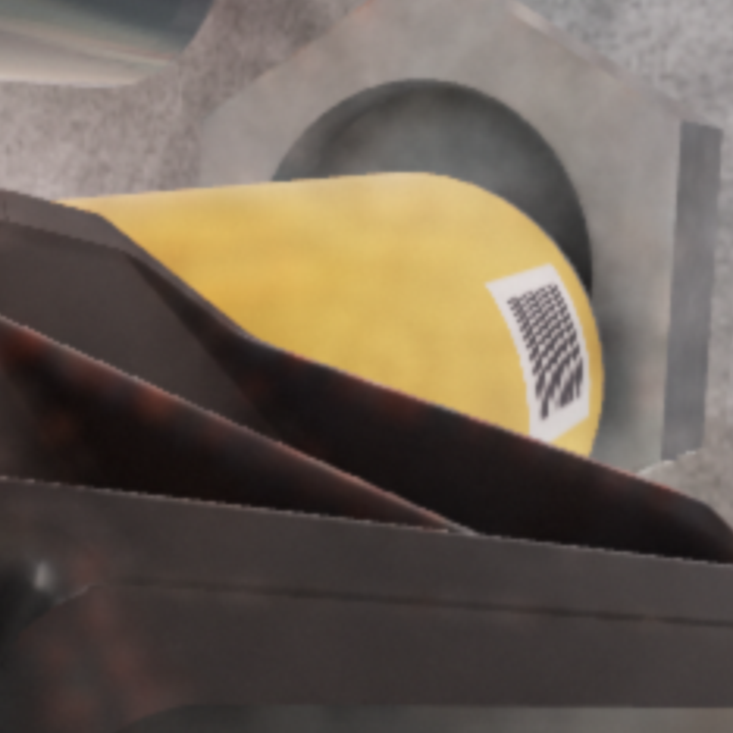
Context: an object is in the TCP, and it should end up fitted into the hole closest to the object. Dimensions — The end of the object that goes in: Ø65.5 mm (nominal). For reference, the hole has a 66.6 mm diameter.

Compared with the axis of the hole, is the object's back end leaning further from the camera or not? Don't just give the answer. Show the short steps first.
Leading end at (414, 368)
10 mm back along its center line: (391, 377)
If it were straight, that would be at (384, 372)
The difference has a component of 6.8 px nearer to the camera
At about 5.36 px/mm, that's 6.8 / 5.36 = 1.3 mm
Its back end leans asin(1.3 / 10) = 7° that way, so its leading end points further from the camera
=> no
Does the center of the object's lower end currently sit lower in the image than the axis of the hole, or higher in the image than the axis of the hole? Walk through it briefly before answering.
Leading end at (414, 368), hole at (409, 275)
Gap along the axis ≈ 5.6 mm
Pushed straight in, it lands at (429, 366)
Its miss has a component of 92.9 px toward the bottom of the picture
Scale that way ≈ 5.85 px/mm
Offset = 92.9 / 5.85 = 15.9 mm
=> lower
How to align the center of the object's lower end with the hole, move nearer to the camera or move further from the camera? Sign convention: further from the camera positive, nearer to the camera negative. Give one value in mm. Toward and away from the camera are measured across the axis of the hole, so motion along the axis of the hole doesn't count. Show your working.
Leading end at (414, 368), hole at (409, 275)
Gap along the axis ≈ 5.6 mm
Pushed straight in, it lands at (429, 366)
Its miss has a component of 13.0 px nearer to the camera
Scale that way ≈ 5.13 px/mm
Offset = 13.0 / 5.13 = 2.5 mm
=> +2.5
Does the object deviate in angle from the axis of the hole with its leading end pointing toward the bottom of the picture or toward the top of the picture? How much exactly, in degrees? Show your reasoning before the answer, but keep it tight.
Leading end at (414, 368)
10 mm back along its center line: (391, 377)
If it were straight, that would be at (384, 372)
The difference has a component of 5.6 px toward the bottom of the picture
At about 6.19 px/mm, that's 5.6 / 6.19 = 0.9 mm
Its back end leans asin(0.9 / 10) = 5° that way, so its leading end points toward the top of the picture
=> up, 5°
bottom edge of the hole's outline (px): (424, 469)
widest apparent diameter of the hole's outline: 390 px
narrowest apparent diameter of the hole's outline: 341 px
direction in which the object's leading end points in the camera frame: [0.41, -0.12, 0.91]
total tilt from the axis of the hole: 9°
